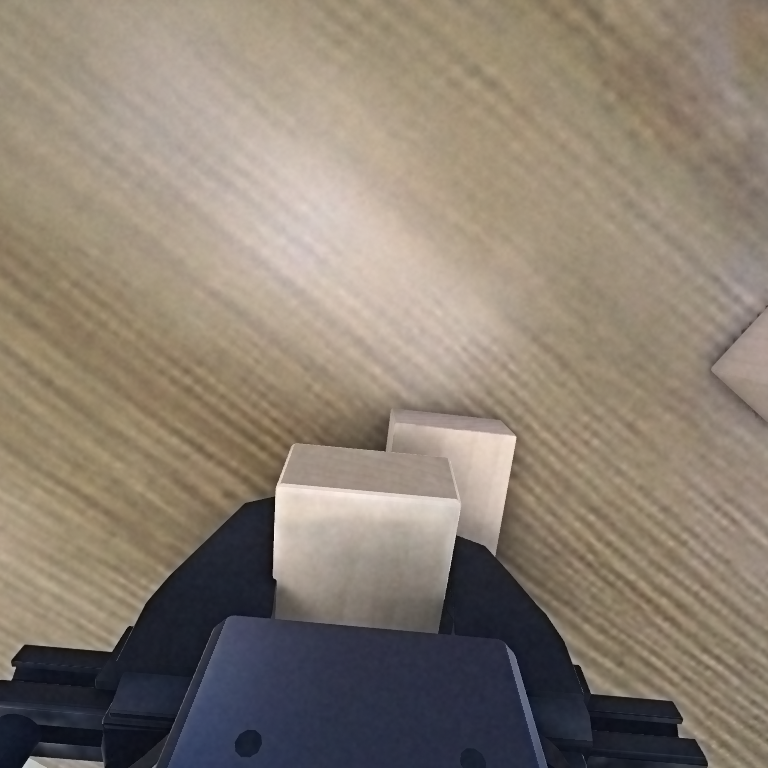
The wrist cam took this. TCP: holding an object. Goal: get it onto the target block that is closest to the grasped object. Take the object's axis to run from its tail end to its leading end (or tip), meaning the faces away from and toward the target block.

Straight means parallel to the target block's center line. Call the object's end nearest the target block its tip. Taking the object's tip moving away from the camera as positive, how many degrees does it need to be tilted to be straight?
8°
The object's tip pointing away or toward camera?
toward
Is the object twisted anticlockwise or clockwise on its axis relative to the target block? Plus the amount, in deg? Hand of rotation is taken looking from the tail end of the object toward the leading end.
1° anticlockwise
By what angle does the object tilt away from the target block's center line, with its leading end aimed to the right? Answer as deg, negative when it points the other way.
3
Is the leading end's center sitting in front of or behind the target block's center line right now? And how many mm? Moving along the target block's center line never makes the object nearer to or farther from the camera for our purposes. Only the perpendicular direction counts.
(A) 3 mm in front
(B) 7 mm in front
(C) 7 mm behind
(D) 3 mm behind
B
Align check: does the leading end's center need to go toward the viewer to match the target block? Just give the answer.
no
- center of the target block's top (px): (438, 547)
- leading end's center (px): (357, 584)
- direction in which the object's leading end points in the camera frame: [0.00, -0.34, 0.94]
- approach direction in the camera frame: [-0.04, -0.20, 0.98]
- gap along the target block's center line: 22 mm
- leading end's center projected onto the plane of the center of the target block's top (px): (358, 531)
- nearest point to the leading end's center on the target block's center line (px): (454, 602)
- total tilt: 9°
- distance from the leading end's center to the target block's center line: 20 mm
